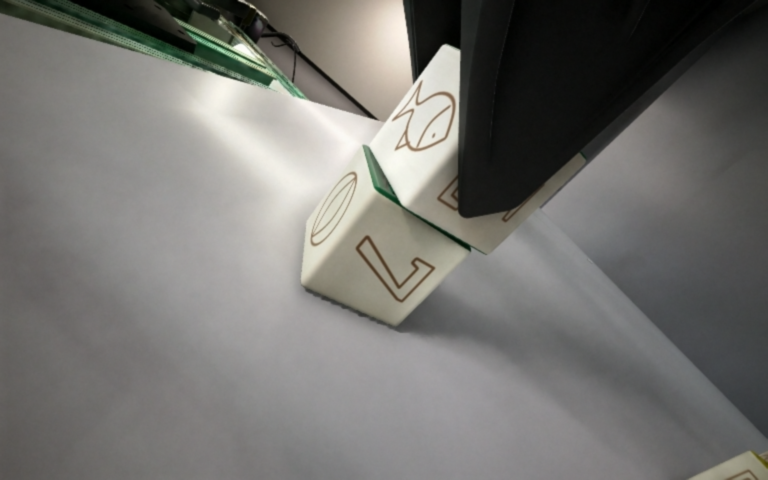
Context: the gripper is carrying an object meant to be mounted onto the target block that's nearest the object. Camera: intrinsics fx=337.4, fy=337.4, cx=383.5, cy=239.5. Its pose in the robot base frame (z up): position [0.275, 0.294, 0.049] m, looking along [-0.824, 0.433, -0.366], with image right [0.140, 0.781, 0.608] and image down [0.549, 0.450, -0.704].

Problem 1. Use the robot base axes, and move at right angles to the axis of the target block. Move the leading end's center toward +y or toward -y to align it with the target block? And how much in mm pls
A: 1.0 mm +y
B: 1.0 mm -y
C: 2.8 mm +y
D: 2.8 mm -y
D
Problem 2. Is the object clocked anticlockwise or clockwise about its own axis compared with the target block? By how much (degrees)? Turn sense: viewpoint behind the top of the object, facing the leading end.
9° anticlockwise
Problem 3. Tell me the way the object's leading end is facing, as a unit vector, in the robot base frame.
[0.00, 0.00, -1.00]
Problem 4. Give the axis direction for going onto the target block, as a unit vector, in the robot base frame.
[0.00, 0.00, -1.00]
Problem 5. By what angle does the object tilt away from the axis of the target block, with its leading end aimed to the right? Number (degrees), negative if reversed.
0
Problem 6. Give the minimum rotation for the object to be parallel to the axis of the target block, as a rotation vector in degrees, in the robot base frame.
[0, 0, 0]
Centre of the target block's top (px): (415, 192)
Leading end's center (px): (425, 200)
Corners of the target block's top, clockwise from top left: (362, 140), (440, 196), (475, 252), (375, 187)
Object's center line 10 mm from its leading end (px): (452, 169)
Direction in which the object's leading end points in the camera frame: [-0.61, 0.71, 0.37]
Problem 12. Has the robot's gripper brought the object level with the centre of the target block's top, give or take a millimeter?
Yes
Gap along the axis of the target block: 0.2 mm
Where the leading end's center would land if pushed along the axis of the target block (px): (424, 201)
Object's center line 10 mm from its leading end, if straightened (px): (452, 169)
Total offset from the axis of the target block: 3.2 mm
